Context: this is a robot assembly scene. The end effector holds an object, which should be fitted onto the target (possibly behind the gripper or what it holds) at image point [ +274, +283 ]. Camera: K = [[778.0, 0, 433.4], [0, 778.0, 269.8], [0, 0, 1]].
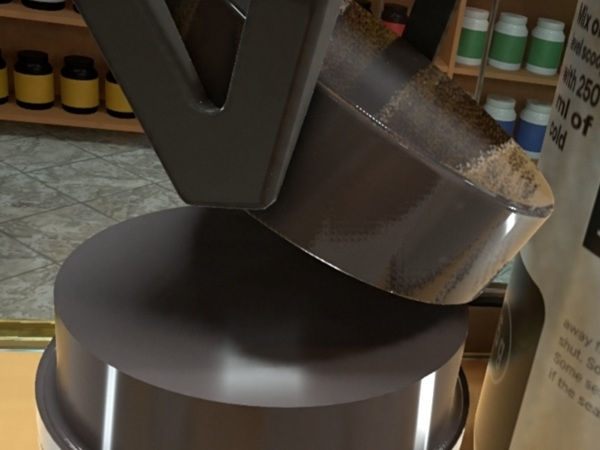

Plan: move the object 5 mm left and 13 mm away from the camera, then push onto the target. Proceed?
No. That move goes the wrong way. Tilt the object's top 27° left, pivoting on its bottom. Shift the object 5 mm left and 13 mm toward the camera. Then push it straight on.
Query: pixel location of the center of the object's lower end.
(314, 152)
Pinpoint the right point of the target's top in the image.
(468, 302)
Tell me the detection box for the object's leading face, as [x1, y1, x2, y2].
[100, 11, 484, 306]
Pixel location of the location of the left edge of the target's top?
(61, 262)
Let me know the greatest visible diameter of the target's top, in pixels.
418
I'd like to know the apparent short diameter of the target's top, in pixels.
199
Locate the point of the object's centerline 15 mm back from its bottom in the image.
(355, 95)
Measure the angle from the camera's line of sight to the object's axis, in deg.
72
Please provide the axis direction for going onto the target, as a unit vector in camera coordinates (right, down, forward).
[-0.17, 0.88, 0.44]
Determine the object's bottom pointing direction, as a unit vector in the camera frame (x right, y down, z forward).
[-0.61, 0.72, 0.33]
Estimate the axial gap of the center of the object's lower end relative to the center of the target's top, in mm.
25
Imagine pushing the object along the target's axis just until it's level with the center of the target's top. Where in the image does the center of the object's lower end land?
(302, 257)
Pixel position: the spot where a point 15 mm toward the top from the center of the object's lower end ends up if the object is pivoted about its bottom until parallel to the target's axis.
(322, 82)
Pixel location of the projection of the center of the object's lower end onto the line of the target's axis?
(285, 171)
